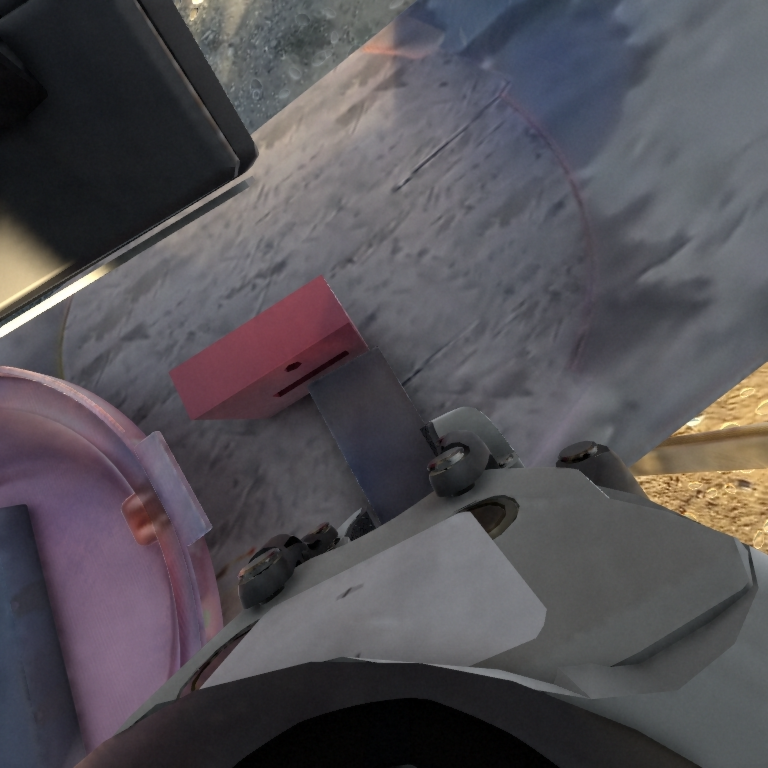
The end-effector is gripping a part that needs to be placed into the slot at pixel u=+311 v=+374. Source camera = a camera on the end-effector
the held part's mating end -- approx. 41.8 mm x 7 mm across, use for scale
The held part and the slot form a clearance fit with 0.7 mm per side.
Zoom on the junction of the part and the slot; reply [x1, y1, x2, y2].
[190, 290, 500, 600]
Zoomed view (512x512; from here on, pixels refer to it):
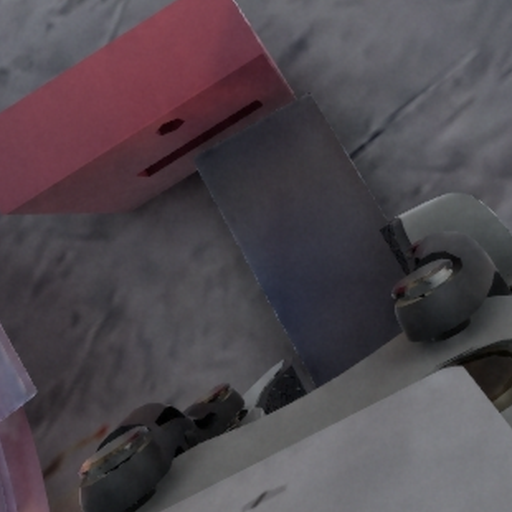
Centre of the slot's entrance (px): (201, 139)
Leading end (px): (251, 124)
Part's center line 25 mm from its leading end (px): (290, 194)
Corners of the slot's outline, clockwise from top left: (134, 175), (257, 98), (264, 105), (148, 177)
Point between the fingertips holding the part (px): (374, 342)
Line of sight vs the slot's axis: 72 degrees
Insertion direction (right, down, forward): [-0.51, -0.84, 0.16]
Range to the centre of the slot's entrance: 14.3 cm
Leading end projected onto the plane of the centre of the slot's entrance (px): (246, 116)
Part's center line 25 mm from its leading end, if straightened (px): (291, 193)
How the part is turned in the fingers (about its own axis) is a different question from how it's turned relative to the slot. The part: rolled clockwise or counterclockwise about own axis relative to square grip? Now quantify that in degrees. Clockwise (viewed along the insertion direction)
3 degrees clockwise
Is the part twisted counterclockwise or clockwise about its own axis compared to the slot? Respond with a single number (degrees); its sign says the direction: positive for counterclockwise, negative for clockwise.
-2
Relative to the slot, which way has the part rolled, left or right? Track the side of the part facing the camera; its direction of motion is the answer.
Right
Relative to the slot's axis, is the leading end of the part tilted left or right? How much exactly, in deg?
1 degree right
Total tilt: 1 degree
